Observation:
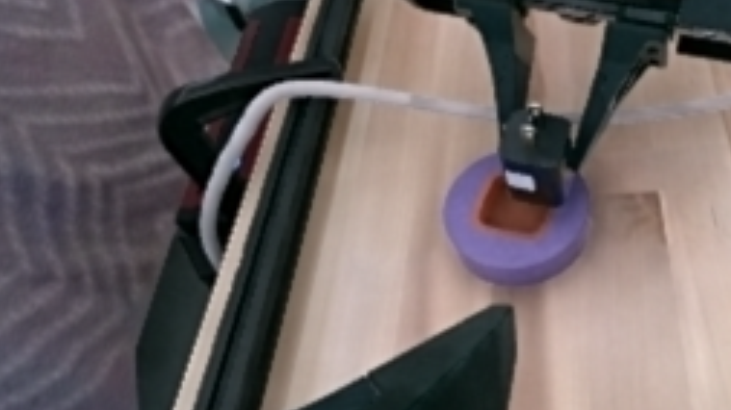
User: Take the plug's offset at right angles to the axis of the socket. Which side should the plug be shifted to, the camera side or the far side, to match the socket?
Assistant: The camera side, 5.7 mm.
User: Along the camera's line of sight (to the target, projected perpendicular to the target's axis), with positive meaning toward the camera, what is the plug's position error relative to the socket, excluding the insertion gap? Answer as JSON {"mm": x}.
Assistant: {"mm": -5.7}
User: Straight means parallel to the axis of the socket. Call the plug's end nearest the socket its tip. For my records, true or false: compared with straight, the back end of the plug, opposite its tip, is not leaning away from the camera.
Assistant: True
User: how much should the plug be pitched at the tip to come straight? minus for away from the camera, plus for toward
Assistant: +6°
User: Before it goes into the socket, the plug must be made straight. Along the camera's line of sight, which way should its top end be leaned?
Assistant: Away from the camera
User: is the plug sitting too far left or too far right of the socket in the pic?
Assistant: too far right
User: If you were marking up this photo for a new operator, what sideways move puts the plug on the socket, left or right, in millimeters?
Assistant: Left, 15.3 mm
